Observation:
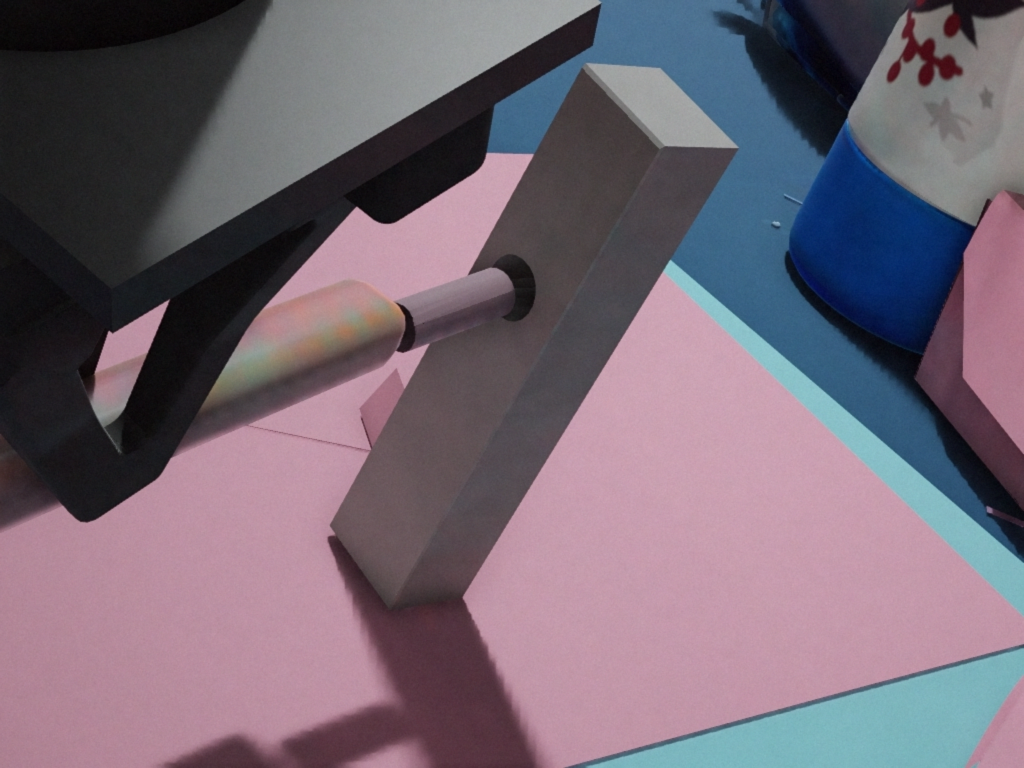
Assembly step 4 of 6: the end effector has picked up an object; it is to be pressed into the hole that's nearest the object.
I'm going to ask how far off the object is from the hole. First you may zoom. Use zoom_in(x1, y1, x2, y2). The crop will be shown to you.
zoom_in(390, 130, 660, 400)
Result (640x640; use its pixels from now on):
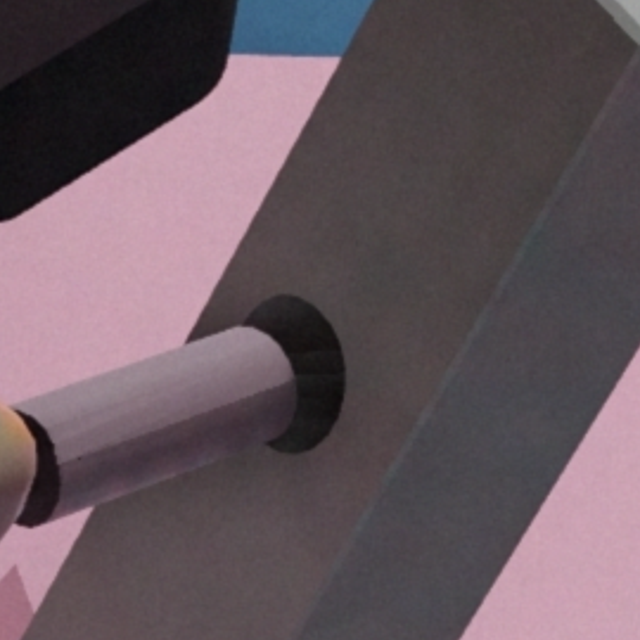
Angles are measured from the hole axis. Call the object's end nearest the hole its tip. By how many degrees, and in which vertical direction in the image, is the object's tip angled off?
13° up
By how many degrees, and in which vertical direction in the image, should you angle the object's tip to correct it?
13° down
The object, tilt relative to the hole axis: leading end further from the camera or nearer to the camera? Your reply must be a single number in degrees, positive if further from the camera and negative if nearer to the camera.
6
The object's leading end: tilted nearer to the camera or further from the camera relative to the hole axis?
further
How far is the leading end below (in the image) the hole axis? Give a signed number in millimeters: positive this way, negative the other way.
1
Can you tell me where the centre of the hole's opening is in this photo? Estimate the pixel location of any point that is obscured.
(288, 374)
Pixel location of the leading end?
(252, 383)
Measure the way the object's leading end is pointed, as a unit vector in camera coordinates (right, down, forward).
[0.61, -0.28, 0.74]
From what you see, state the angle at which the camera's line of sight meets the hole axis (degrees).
46
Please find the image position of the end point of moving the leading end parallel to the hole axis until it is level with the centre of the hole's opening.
(291, 381)
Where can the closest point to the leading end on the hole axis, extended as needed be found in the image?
(249, 376)
